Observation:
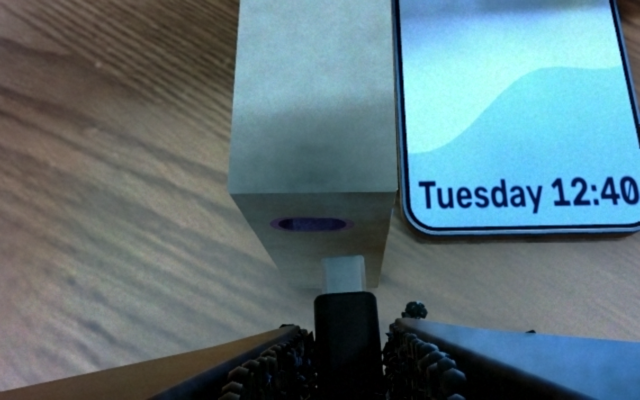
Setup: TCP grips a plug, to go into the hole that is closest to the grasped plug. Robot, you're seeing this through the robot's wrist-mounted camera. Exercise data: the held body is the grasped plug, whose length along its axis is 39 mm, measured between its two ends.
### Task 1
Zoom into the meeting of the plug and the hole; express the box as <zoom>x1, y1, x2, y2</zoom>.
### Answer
<zoom>200, 110, 490, 400</zoom>
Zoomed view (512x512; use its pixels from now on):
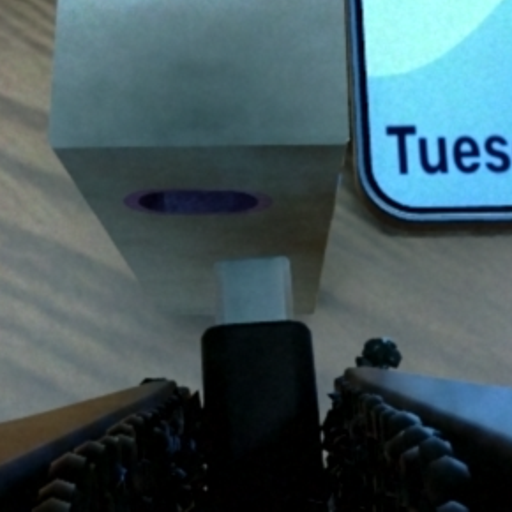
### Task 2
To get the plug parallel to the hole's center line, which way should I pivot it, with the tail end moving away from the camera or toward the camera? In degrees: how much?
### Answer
away, 6°
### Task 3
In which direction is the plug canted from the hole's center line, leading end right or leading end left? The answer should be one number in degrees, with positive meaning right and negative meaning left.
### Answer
-3
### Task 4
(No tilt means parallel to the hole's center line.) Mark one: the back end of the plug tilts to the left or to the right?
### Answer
right
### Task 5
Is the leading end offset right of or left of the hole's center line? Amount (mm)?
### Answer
right, 6 mm
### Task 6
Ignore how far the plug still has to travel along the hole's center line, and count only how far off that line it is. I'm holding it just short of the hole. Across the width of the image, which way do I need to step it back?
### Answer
To the left.
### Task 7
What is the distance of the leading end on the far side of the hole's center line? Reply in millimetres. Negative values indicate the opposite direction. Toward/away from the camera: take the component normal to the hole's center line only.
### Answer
3
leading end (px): (250, 260)
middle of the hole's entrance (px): (198, 202)
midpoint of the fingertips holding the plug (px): (262, 437)
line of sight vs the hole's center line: 73°
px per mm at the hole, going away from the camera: 2.7
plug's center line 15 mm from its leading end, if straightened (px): (251, 401)
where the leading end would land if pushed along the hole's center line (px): (250, 210)
